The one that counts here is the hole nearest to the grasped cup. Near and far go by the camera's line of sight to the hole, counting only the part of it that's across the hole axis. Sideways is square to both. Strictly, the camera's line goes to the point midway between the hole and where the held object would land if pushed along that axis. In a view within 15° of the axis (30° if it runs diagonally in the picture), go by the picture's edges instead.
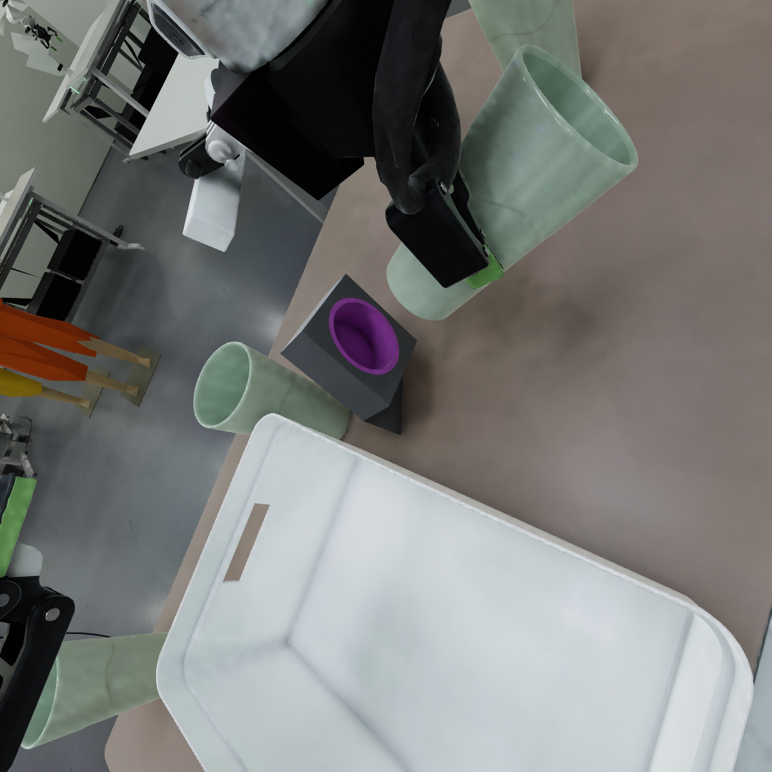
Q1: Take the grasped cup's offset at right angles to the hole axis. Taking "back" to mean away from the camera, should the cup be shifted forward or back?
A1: forward
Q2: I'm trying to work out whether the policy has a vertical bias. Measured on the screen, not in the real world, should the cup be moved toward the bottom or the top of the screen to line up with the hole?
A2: Bottom
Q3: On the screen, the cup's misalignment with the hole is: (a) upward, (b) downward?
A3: (a) upward
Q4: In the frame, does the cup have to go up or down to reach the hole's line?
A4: It has to go down in the frame.
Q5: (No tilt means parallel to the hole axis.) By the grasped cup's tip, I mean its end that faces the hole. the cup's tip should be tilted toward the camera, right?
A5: yes
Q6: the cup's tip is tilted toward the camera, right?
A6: no
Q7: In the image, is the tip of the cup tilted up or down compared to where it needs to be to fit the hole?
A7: down
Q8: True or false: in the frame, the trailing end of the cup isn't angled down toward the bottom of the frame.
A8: True
